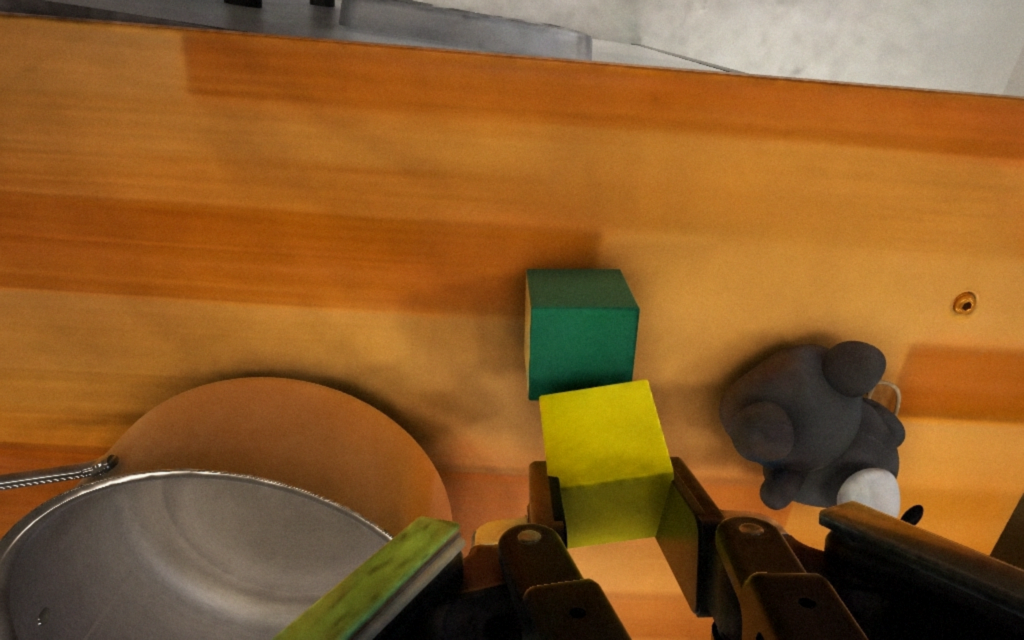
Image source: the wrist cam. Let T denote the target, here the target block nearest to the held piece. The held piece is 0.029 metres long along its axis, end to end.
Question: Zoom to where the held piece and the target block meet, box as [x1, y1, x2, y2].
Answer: [450, 220, 810, 580]
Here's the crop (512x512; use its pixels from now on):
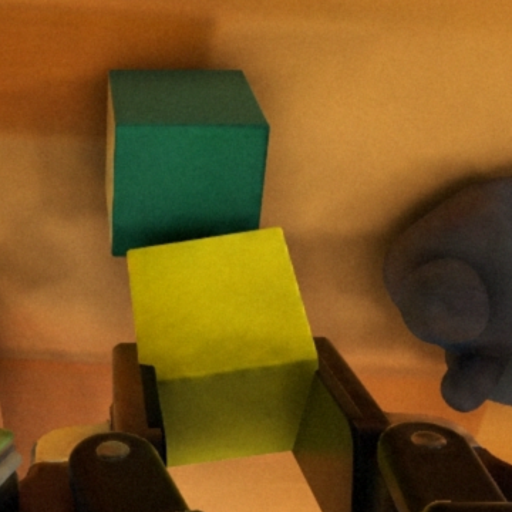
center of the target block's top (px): [188, 194]
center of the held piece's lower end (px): [209, 284]
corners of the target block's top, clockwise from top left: [114, 124], [272, 124], [257, 258], [110, 258]
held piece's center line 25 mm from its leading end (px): [230, 396]
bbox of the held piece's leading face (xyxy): [125, 224, 285, 338]
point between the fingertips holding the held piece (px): [217, 381]
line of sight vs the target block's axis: 30°
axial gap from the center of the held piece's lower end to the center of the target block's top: 6 mm
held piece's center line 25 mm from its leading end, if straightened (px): [230, 368]
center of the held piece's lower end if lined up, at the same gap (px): [192, 209]
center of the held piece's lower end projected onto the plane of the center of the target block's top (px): [205, 268]
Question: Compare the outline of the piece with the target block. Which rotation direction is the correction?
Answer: Clockwise
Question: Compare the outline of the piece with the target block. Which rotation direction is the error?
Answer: Counterclockwise
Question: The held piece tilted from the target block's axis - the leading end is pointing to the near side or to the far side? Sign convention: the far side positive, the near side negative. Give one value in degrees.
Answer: -16
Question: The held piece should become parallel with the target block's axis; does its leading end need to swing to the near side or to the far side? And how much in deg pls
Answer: far side, 16°
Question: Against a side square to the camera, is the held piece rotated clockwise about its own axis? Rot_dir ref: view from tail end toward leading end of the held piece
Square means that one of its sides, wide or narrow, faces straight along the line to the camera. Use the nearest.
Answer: yes
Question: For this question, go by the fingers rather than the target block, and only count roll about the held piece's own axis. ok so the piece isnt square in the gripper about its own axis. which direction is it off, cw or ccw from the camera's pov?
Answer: ccw
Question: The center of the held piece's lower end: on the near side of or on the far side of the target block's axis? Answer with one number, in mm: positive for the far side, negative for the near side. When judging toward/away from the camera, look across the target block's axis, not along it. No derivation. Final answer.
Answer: 18
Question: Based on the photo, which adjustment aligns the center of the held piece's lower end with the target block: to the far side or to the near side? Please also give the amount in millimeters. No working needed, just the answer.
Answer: near side, 18 mm
